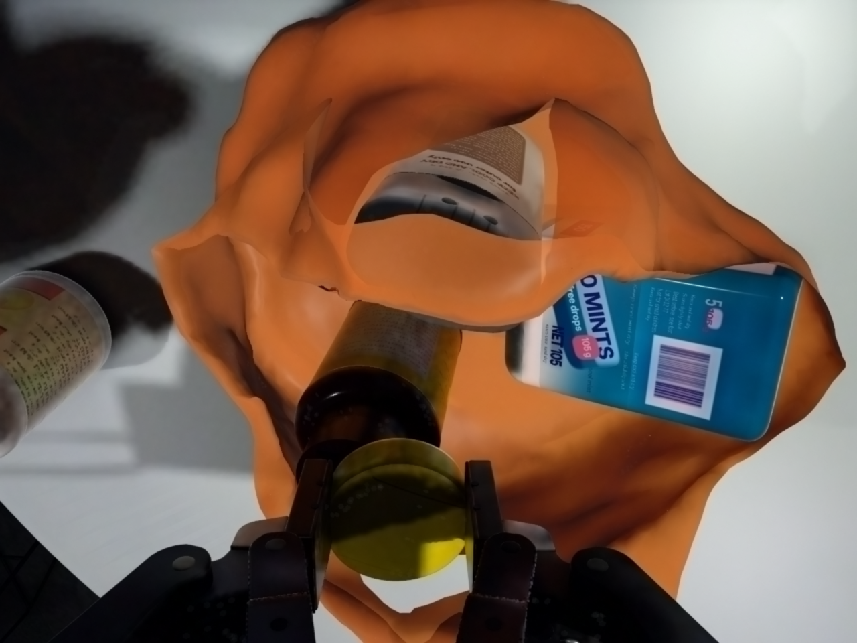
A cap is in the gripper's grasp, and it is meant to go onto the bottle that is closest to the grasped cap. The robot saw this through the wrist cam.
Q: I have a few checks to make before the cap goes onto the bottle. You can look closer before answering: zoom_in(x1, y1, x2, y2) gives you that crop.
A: zoom_in(220, 303, 560, 643)
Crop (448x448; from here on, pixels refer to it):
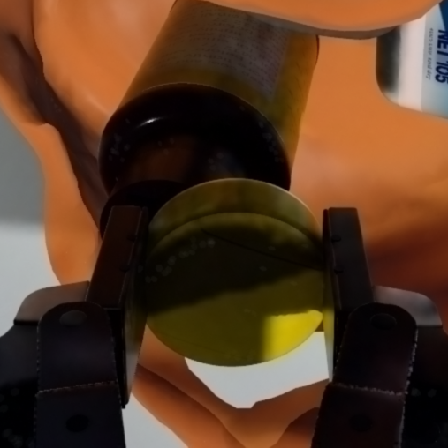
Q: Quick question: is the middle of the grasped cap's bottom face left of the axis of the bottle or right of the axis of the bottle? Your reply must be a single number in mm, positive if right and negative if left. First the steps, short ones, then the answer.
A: Leading end at (234, 251), bottle at (168, 237)
Gap along the axis ≈ 6.9 mm
Pushed straight on, it lands at (239, 231)
Its miss has a component of 66.1 px right
Scale that way ≈ 4.37 px/mm
Offset = 66.1 / 4.37 = 15.1 mm
Final answer: 15.1
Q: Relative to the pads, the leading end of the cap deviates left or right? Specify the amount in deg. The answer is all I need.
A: 2 degrees left
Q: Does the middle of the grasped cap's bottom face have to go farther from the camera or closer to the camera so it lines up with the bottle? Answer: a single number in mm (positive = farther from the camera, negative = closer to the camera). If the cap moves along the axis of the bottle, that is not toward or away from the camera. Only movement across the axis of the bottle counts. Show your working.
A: Leading end at (234, 251), bottle at (168, 237)
Gap along the axis ≈ 6.9 mm
Pushed straight on, it lands at (239, 231)
Its miss has a component of 27.7 px closer to the camera
Scale that way ≈ 3.36 px/mm
Offset = 27.7 / 3.36 = 8.2 mm
Final answer: 8.2
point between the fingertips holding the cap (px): (236, 245)
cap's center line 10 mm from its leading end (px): (234, 283)
